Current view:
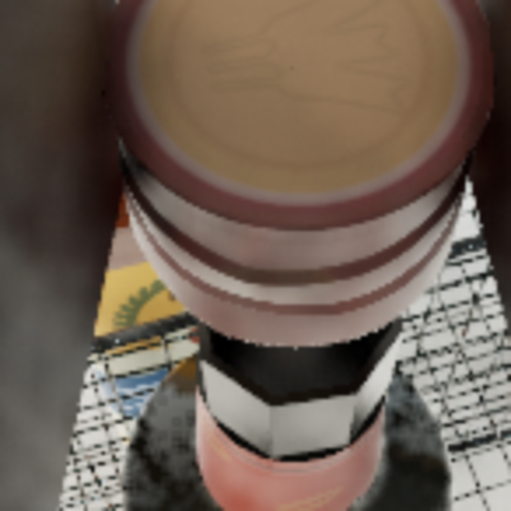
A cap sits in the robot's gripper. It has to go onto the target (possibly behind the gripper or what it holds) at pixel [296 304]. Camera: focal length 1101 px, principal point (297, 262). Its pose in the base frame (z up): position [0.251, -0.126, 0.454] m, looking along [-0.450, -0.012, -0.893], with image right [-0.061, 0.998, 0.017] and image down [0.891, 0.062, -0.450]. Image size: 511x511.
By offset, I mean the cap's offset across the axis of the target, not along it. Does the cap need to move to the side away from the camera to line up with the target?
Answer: Yes
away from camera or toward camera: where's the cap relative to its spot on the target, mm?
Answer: toward camera, 3 mm
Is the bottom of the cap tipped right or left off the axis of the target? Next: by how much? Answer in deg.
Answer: 0 degrees
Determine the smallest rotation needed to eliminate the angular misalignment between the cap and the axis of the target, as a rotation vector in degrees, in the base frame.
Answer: [0, -1, 0]
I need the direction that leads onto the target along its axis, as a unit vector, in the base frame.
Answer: [0.00, 0.00, -1.00]
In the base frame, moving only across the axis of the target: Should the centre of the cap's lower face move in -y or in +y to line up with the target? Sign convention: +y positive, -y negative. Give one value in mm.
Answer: 0
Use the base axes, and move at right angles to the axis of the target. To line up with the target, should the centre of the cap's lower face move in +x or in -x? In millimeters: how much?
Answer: -x, 3 mm
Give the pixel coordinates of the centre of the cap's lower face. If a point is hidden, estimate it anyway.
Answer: (295, 204)
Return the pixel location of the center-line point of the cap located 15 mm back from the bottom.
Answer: (296, 119)
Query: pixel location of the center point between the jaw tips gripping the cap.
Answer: (282, 27)
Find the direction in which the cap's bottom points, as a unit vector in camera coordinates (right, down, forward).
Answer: [-0.01, 0.44, 0.90]
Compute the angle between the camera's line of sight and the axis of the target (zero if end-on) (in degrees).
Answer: 25 degrees
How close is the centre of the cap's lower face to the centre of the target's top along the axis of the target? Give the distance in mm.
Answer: 29 mm
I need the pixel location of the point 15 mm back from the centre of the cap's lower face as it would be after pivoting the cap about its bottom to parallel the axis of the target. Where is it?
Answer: (297, 118)
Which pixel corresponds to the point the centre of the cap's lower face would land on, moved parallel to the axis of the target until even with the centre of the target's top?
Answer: (291, 323)
